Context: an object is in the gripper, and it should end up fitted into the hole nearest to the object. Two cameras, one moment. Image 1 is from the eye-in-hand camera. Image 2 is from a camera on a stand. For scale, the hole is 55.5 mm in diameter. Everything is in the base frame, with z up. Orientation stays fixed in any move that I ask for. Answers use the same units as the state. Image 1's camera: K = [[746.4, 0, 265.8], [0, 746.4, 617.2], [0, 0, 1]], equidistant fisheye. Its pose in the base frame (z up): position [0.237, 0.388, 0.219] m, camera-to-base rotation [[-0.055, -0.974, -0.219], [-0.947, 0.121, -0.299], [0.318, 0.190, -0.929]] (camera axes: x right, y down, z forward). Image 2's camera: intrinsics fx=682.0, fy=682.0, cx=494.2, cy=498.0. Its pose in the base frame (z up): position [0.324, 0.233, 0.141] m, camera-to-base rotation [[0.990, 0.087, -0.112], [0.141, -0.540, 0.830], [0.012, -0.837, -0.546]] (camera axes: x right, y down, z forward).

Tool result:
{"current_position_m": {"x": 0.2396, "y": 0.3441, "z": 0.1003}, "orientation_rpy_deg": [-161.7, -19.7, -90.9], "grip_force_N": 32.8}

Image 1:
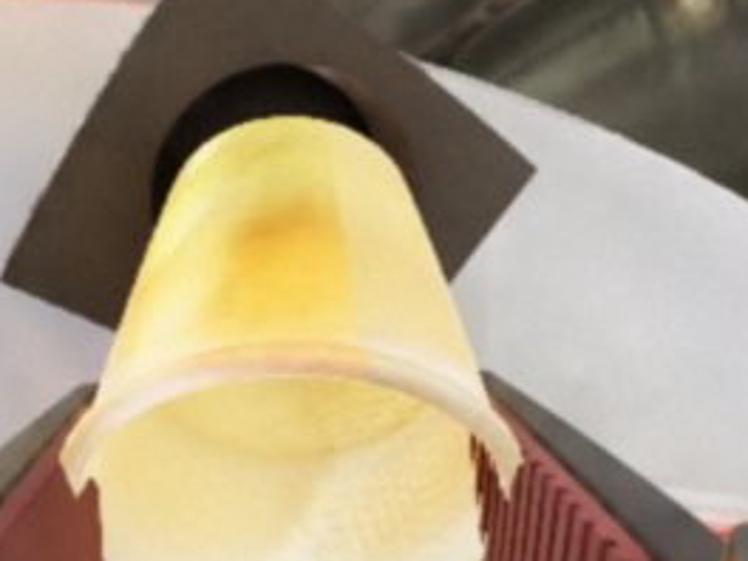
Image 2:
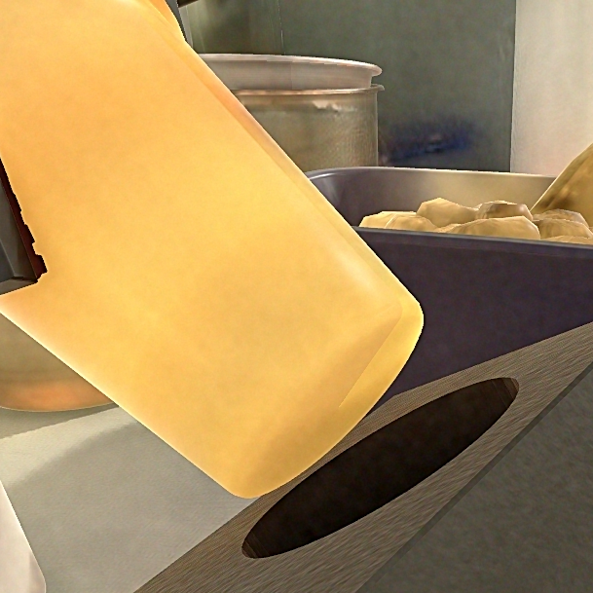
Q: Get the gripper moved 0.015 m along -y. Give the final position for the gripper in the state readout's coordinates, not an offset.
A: {"x": 0.2396, "y": 0.3291, "z": 0.1003}
